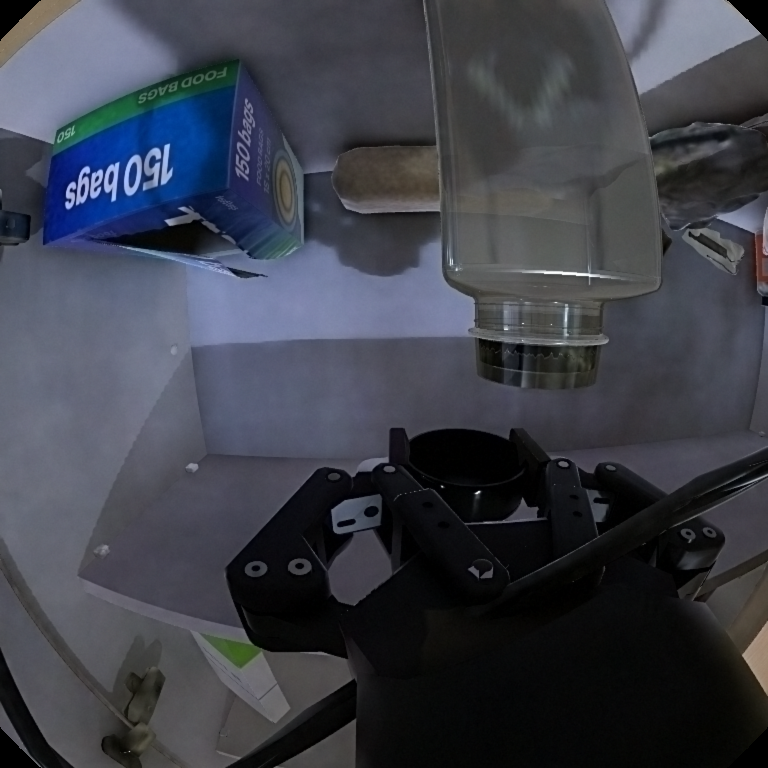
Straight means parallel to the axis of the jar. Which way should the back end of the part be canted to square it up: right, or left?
It should be canted right.
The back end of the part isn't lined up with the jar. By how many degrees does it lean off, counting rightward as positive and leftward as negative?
-3°
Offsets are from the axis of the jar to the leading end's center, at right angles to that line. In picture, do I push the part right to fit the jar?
Yes
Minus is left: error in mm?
-27 mm
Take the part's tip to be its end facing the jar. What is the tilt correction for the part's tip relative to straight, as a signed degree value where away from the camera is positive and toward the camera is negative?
+2°
